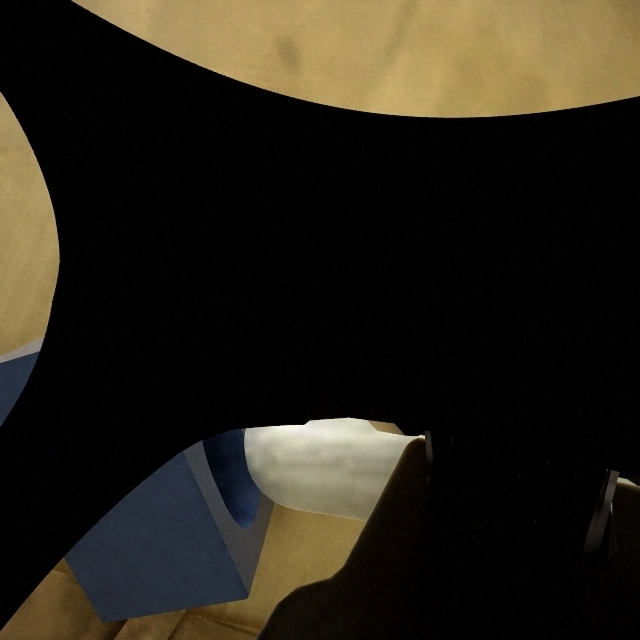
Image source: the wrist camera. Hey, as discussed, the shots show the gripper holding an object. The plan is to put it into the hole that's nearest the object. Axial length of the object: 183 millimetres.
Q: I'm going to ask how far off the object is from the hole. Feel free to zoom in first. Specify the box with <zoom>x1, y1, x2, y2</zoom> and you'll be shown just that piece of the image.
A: <zoom>150, 280, 410, 540</zoom>
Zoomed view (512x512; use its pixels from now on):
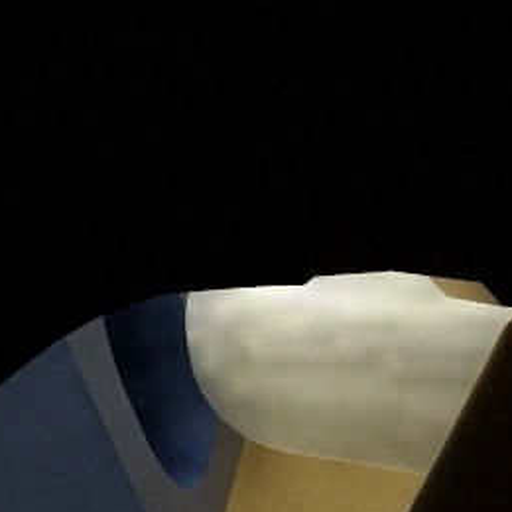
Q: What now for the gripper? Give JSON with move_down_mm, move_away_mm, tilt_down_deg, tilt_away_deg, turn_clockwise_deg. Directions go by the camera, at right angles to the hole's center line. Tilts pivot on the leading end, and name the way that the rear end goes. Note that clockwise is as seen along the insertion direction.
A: {"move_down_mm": 3.0, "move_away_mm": -0.3, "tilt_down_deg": -18, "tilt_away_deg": 2, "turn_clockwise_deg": 0}
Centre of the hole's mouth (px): (162,355)
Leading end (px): (192,323)
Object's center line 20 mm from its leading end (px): (345,340)
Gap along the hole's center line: 5 mm
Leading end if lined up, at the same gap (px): (195,347)
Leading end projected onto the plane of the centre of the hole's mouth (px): (159,331)
